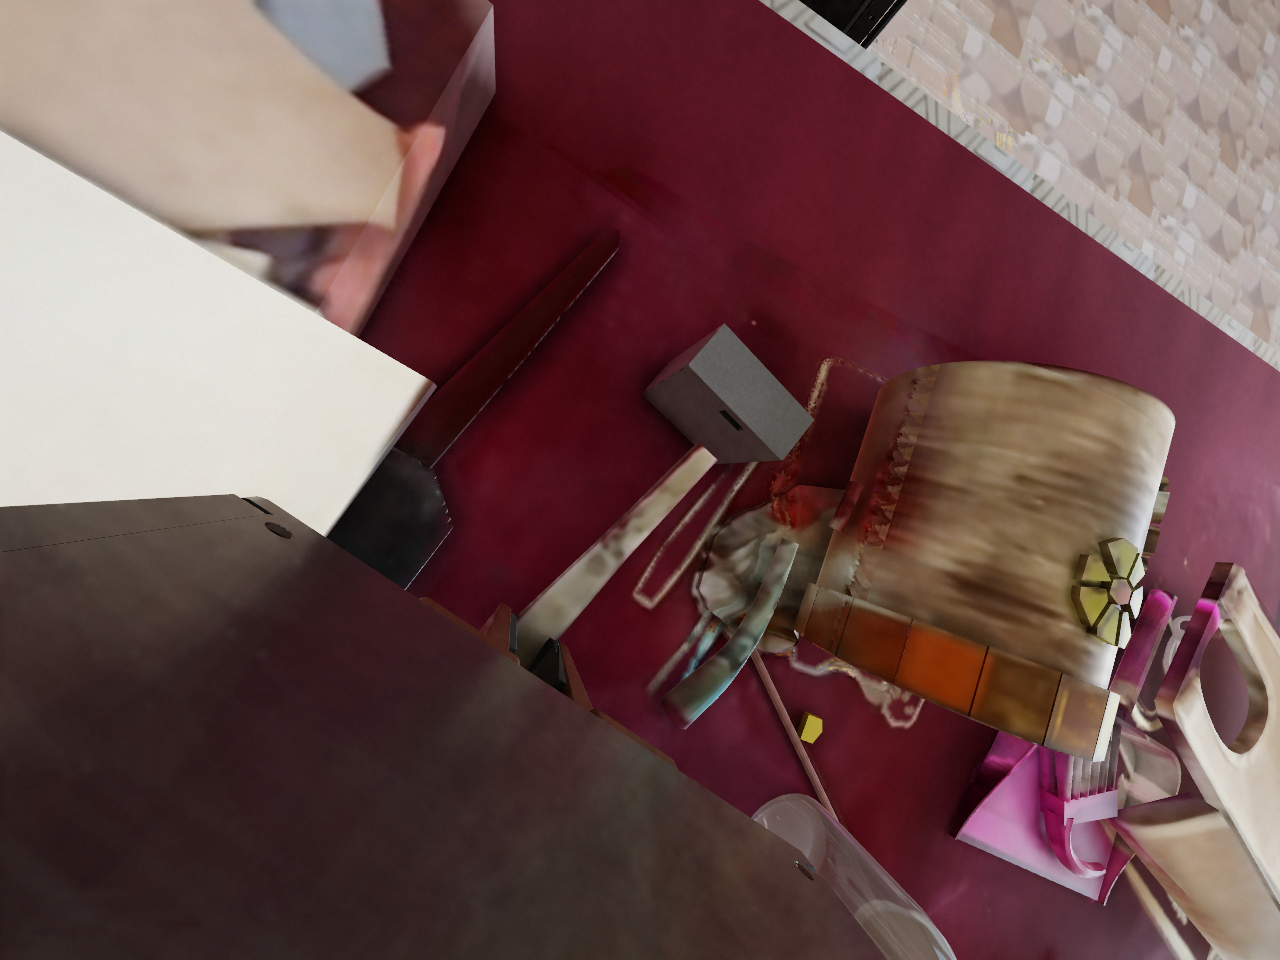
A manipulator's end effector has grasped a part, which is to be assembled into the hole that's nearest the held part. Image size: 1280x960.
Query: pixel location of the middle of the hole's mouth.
(731, 420)
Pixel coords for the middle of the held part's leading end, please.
(707, 450)
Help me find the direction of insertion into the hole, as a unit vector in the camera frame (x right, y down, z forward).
[0.64, -0.75, 0.18]
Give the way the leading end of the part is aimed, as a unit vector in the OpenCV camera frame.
[0.68, -0.73, -0.08]
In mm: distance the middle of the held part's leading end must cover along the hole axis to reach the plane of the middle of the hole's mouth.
18.7 mm
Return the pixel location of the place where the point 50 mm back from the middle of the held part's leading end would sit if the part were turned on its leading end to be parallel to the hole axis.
(615, 562)
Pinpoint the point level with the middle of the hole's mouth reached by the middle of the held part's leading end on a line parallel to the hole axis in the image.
(739, 412)
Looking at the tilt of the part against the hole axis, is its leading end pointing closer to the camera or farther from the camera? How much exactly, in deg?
Closer, 15°
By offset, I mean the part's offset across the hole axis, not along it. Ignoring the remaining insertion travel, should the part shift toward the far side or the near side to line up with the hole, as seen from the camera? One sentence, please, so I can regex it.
It should shift toward the far side.
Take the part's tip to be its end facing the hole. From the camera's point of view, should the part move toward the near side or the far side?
Toward the far side.
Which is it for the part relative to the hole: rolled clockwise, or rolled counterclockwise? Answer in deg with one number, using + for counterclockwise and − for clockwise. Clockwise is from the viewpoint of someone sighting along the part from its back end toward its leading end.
-1
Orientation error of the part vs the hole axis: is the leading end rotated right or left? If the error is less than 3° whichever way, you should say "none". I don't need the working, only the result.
Right
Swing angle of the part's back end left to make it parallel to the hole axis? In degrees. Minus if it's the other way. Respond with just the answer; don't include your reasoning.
-4
